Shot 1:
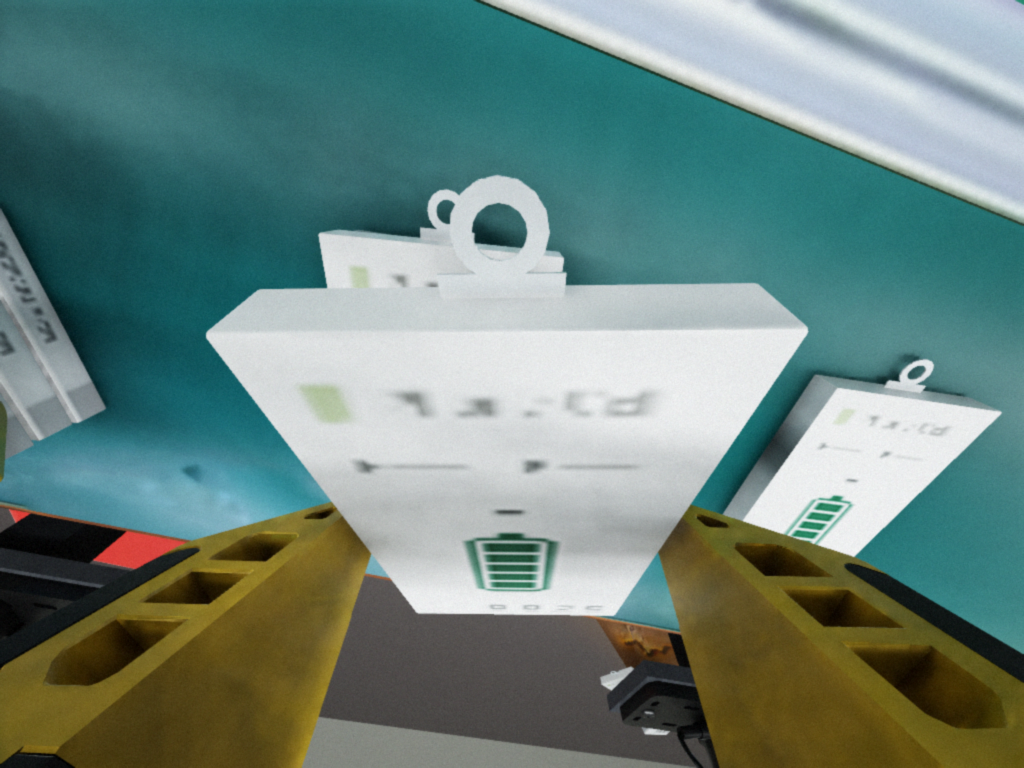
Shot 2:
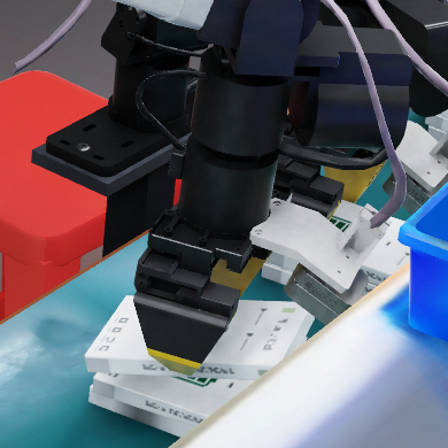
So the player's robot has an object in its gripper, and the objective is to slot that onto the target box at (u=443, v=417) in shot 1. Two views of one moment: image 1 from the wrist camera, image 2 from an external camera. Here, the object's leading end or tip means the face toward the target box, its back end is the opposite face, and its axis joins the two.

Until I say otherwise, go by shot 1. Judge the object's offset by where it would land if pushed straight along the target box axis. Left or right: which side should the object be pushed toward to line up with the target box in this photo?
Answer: left
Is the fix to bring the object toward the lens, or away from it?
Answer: Away from the lens, 8.4 mm.
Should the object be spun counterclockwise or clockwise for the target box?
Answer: Clockwise
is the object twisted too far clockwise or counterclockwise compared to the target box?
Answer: counterclockwise
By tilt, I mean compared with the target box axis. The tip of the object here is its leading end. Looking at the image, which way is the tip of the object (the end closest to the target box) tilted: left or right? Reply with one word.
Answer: left
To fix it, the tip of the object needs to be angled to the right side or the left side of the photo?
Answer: It needs to be angled to the right side.
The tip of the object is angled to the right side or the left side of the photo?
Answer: It is angled to the left side.
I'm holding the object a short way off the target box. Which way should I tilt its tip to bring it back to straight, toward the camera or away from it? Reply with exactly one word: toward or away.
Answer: away
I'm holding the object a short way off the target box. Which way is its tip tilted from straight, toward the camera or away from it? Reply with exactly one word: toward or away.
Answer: toward
